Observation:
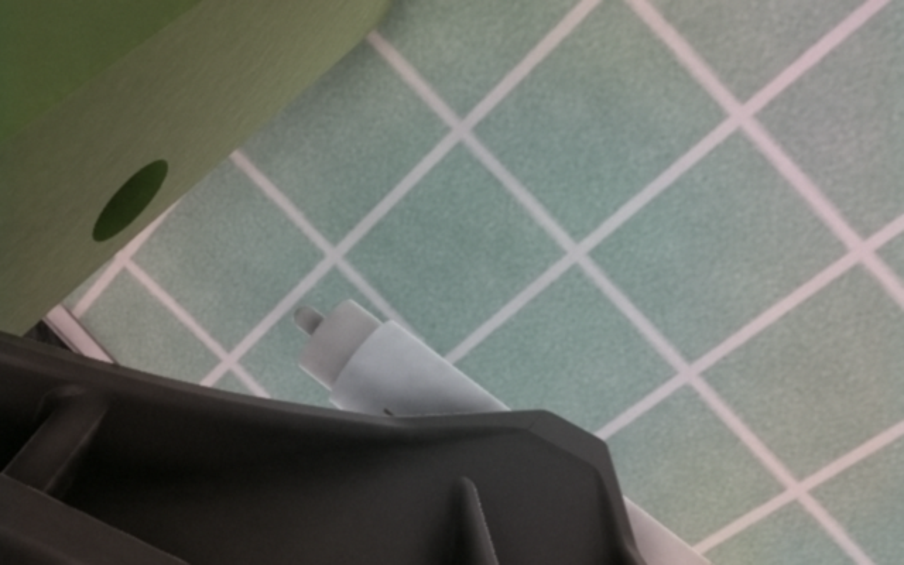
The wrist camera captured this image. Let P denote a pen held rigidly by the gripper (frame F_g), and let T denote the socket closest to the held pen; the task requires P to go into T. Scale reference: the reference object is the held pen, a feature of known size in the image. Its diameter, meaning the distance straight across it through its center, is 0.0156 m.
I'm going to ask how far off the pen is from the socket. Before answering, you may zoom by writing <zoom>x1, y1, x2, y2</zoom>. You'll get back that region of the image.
<zoom>50, 0, 590, 540</zoom>
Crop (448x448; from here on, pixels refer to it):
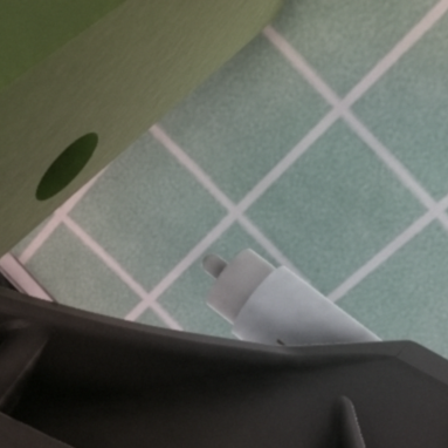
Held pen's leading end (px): [204, 257]
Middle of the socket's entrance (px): [67, 166]
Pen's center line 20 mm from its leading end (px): [287, 321]
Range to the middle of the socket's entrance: 15.4 cm
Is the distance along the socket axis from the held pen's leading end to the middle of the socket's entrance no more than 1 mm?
No
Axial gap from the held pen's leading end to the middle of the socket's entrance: 31.1 mm
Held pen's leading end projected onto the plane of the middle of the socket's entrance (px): [75, 153]
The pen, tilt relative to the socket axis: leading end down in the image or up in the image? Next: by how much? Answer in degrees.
Down, 1 degree
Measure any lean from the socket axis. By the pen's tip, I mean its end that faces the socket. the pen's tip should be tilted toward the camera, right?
yes
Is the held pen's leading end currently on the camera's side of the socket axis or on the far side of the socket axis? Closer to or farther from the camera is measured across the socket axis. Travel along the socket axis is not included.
Camera's side
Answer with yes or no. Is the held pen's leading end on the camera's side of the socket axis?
Yes
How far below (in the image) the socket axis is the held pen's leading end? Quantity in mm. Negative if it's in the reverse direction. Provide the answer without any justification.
-3.0
